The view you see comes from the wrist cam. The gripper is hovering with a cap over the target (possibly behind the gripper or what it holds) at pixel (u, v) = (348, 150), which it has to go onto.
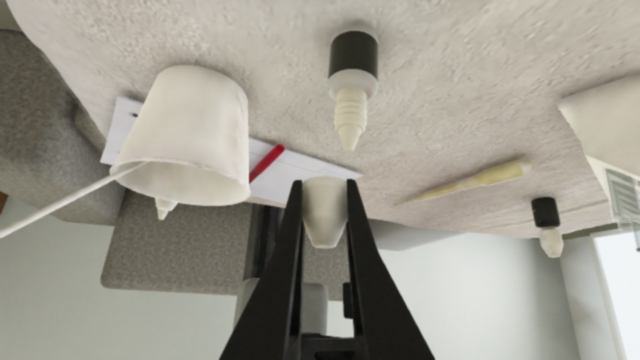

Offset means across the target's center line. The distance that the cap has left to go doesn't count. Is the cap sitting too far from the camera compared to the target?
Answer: Yes
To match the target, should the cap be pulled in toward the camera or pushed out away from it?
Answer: Pulled in
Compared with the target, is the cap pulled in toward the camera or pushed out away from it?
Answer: Pushed out
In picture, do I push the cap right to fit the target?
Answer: Yes
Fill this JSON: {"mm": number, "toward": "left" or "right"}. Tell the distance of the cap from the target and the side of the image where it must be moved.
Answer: {"mm": 9.1, "toward": "right"}
